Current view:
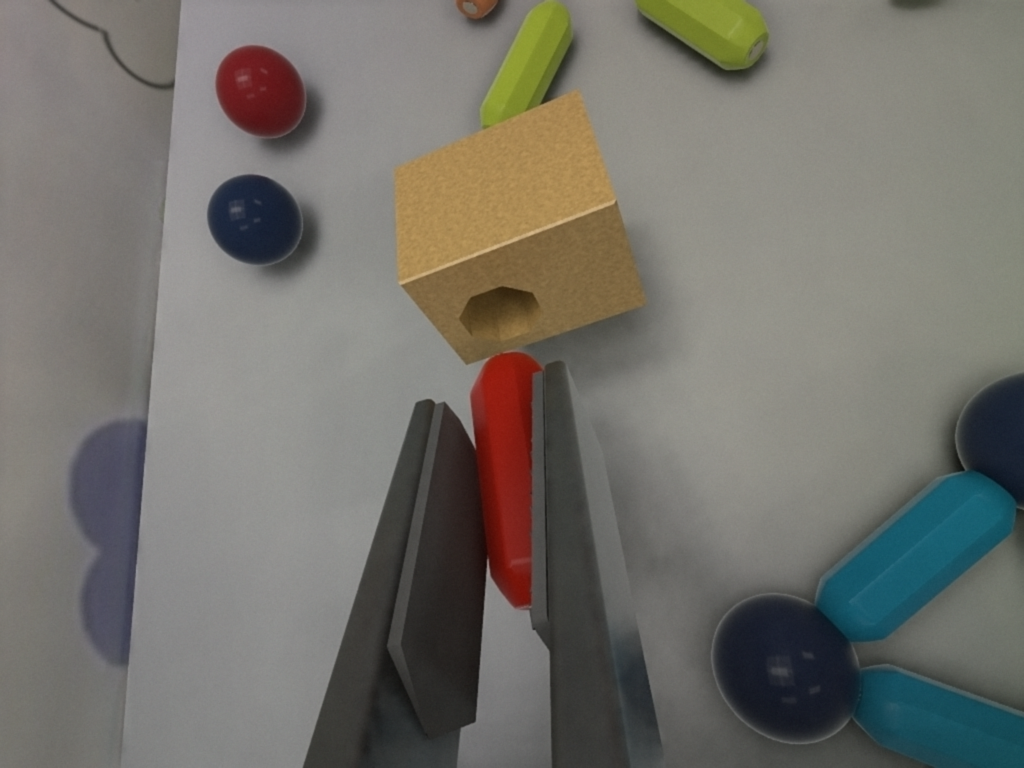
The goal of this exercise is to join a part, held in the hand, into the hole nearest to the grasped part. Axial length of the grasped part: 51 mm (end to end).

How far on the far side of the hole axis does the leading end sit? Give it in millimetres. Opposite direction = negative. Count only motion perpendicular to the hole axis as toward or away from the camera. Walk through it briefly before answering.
Leading end at (508, 364), hole at (501, 315)
Gap along the axis ≈ 14.0 mm
Pushed straight in, it lands at (500, 315)
Its miss has a component of 0.1 px nearer to the camera
Scale that way ≈ 2.78 px/mm
Offset = 0.1 / 2.78 = 0.0 mm
Answer: 0.0
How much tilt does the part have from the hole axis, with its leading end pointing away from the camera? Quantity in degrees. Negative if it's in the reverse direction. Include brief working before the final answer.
Leading end at (508, 364)
30 mm back along its center line: (528, 496)
If it were straight, that would be at (528, 490)
The difference has a component of 7.0 px further from the camera
At about 2.03 px/mm, that's 7.0 / 2.03 = 3.4 mm
Its back end leans asin(3.4 / 30) = 7° that way, so its leading end points nearer to the camera
Answer: -7
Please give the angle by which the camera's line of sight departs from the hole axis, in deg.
50
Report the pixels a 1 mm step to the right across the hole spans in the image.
4.3
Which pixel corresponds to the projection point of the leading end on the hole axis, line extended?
(508, 364)
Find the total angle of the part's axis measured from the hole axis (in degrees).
7
